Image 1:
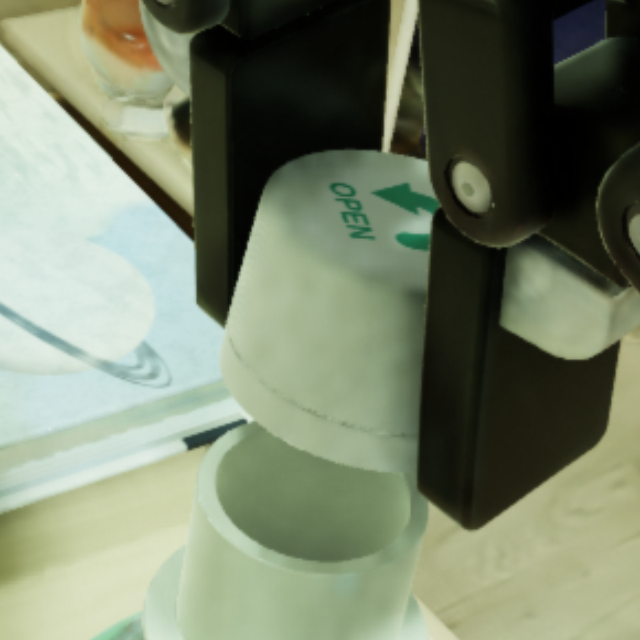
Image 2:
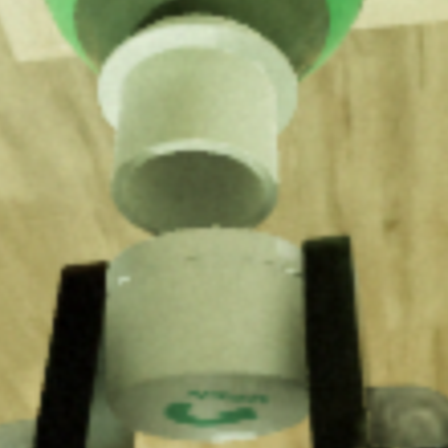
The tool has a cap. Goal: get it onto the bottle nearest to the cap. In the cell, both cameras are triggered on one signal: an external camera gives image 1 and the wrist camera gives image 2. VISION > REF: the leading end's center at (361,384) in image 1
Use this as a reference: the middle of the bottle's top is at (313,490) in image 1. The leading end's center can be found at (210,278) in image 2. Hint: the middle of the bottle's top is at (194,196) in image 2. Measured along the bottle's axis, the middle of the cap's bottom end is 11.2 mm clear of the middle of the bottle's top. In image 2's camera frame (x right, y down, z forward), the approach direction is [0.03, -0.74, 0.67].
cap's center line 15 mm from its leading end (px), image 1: (394,264)
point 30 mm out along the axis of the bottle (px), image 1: (360,262)
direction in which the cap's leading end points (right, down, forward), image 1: [-0.22, 0.86, 0.47]
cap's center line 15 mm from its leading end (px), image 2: (213,373)
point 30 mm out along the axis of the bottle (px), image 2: (188,375)
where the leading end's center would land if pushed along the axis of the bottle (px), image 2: (211,217)
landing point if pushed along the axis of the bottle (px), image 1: (344,464)
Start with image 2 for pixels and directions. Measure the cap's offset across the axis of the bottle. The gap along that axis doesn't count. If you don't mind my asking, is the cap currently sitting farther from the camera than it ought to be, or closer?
farther
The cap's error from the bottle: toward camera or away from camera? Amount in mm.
Away from camera, 5.2 mm.
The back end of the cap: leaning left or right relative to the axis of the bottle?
right
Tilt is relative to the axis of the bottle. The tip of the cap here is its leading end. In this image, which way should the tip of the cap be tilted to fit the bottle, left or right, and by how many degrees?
Right, 3 degrees
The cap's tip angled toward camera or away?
toward
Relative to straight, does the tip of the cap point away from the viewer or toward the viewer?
toward
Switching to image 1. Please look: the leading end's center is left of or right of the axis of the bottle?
right
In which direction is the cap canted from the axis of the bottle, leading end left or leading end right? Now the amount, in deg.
3° left
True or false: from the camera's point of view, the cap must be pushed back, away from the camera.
False
